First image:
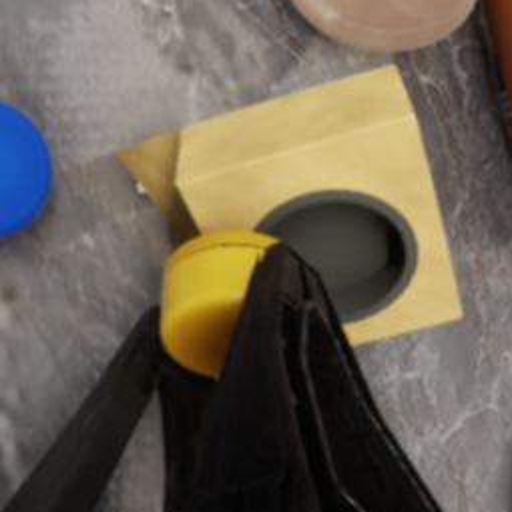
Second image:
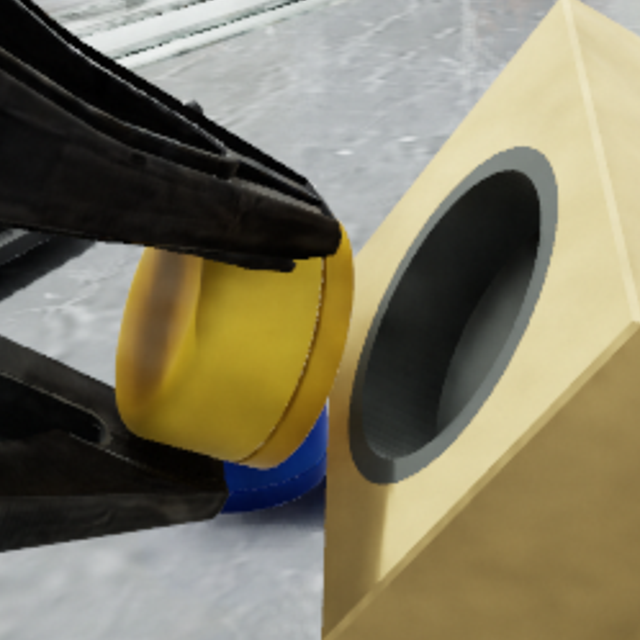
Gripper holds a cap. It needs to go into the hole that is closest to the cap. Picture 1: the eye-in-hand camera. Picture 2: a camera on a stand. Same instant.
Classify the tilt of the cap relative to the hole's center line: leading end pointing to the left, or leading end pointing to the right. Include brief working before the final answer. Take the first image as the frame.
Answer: Leading end at [235, 278]
10 mm back along its center line: [234, 316]
If it were straight, that would be at [235, 310]
The difference has a component of 1.5 px to the left
At about 4.96 px/mm, that's 1.5 / 4.96 = 0.3 mm
Its back end leans asin(0.3 / 10) = 2° that way, so its leading end points to the right
Answer: Right

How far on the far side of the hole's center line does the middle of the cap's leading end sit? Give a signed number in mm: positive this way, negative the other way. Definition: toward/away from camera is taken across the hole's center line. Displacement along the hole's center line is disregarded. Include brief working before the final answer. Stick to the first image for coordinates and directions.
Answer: The first image: leading end at [235, 278], hole at [331, 262]
The second image: leading end at [292, 340], hole at [445, 311]
Let g be the gap along the axis, d the offset away from the first image's camera, and s the offset to the right in the first image
s ≈ -20.7 mm
In the first image it looks 0.6 mm out along the axis: 0.64 g + 0.77 d + 0.07 s = 0.6
In the second image it looks 14.3 mm out along the axis: 0.92 g - 0.25 d - 0.29 s = 14.3
Solving: g = 7.9 mm, d = -3.9 mm
Answer: -3.9

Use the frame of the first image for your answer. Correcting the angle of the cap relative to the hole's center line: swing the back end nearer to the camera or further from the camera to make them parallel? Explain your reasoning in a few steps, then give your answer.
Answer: If it were straight, the cap would be seen about 40° from end-on
It's seen about 51° from end-on
Its back end leans 51 - 40 = 11° further from the camera, so its leading end points nearer to the camera
Answer: Nearer
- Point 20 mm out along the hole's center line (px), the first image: [339, 325]
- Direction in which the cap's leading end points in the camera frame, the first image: [0.00, -0.82, 0.58]
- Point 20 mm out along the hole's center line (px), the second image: [282, 229]
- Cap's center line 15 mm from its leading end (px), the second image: [172, 306]
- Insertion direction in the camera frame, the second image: [0.85, 0.43, 0.30]
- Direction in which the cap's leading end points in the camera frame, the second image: [0.88, 0.27, 0.38]
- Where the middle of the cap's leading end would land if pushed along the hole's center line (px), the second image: [350, 368]
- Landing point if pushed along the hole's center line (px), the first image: [235, 254]

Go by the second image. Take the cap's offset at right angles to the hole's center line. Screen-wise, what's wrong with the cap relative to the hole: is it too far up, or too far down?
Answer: It's too far down on the screen.

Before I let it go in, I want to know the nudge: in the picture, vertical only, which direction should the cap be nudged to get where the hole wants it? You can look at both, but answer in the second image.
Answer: Up
